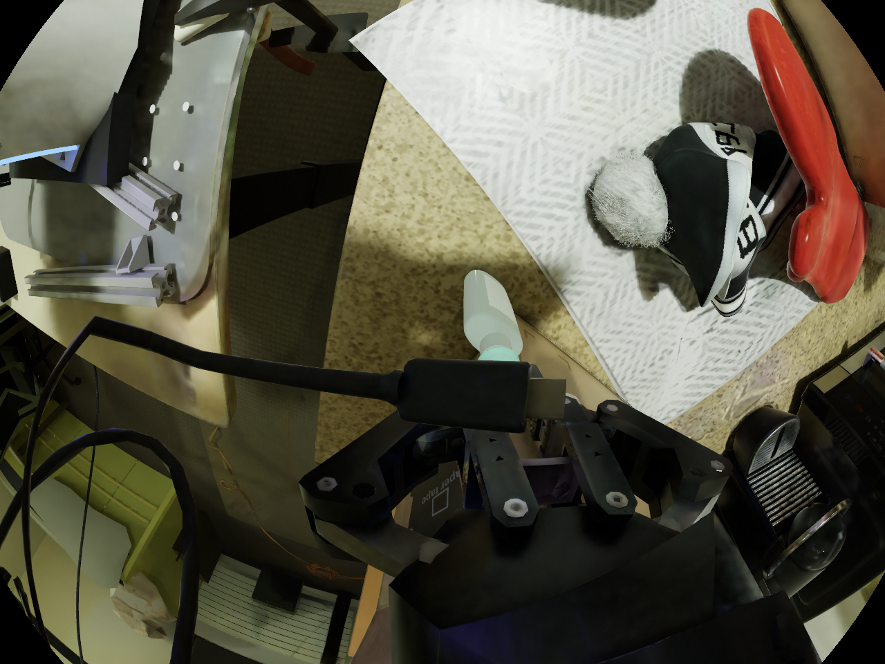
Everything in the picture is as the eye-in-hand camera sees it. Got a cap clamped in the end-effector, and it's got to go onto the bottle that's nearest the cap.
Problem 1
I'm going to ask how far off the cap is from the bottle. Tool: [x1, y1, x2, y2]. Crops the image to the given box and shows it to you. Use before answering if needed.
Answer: [440, 310, 540, 410]
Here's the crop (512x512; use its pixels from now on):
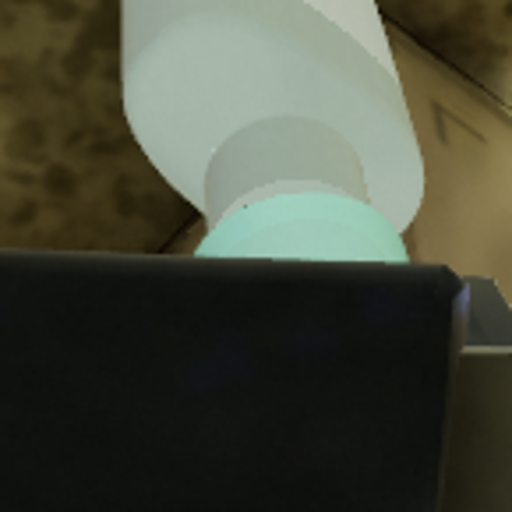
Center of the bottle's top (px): [294, 251]
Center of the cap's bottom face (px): [297, 274]
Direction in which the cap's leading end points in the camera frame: [0.01, -0.61, 0.80]
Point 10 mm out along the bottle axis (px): [302, 307]
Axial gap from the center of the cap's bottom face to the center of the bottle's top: 4.0 mm
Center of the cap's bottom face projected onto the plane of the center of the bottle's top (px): [294, 253]
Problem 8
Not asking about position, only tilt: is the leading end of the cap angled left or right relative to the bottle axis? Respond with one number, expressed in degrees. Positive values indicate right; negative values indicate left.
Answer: -0.7
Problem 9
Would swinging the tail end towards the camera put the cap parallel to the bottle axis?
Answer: Yes
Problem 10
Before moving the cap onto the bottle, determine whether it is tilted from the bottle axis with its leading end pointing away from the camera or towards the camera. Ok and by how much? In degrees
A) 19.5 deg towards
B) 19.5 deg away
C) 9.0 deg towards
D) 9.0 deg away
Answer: C
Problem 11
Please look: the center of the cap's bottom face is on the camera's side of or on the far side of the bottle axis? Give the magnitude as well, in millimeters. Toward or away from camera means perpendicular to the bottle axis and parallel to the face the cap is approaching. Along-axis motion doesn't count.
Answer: Far side, 0.2 mm
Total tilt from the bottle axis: 9.0 deg
